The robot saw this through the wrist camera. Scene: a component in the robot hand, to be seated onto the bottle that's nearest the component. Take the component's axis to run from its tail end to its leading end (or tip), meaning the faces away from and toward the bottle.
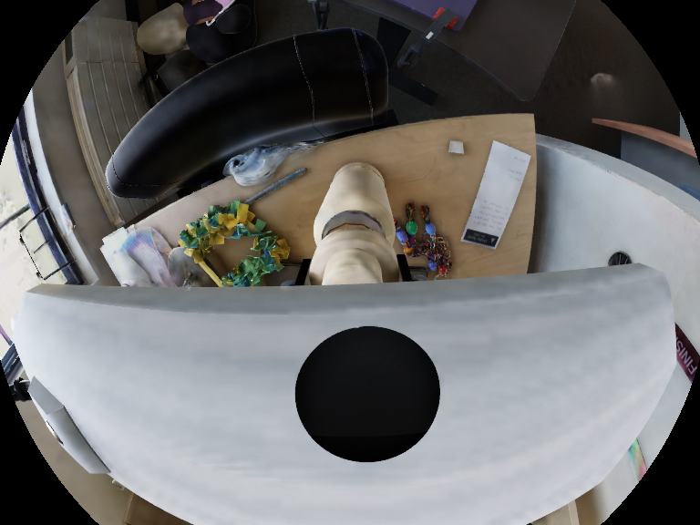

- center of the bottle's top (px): [352, 253]
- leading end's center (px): [355, 264]
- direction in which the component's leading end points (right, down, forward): [0.04, -0.54, 0.84]
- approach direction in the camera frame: [0.05, -0.55, 0.84]
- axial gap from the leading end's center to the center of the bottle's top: 30.0 mm
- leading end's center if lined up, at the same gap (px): [350, 271]
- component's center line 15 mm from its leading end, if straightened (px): [354, 275]
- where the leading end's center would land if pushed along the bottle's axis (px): [356, 246]
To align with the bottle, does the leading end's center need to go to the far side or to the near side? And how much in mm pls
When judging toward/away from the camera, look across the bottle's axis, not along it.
7.1 mm to the far side
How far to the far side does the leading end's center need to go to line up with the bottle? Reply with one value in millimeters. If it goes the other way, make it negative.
7.1
